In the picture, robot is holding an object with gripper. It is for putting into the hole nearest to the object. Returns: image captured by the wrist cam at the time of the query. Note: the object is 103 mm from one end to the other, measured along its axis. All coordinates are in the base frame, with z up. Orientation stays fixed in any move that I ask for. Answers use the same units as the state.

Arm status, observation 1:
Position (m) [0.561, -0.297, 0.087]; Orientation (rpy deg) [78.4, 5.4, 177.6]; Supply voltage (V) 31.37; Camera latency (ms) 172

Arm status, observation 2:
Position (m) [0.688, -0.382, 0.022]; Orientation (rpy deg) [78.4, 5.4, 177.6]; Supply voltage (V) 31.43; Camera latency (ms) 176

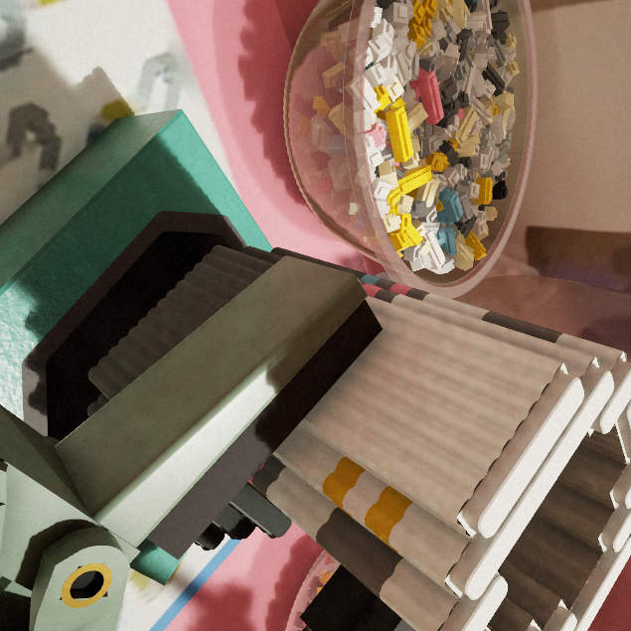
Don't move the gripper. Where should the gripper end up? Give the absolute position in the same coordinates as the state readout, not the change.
[0.688, -0.382, 0.022]

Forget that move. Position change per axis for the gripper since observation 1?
[0.127, -0.085, -0.065]

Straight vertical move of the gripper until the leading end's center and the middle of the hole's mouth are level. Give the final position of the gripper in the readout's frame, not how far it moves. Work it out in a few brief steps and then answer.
Now at [0.688, -0.382, 0.022]
Move by [0.000, 0.000, -0.019]
x: 0.688 + 0.000 = 0.688
y: -0.382 + 0.000 = -0.382
z: 0.022 - 0.019 = 0.003
Final answer: [0.688, -0.382, 0.003]
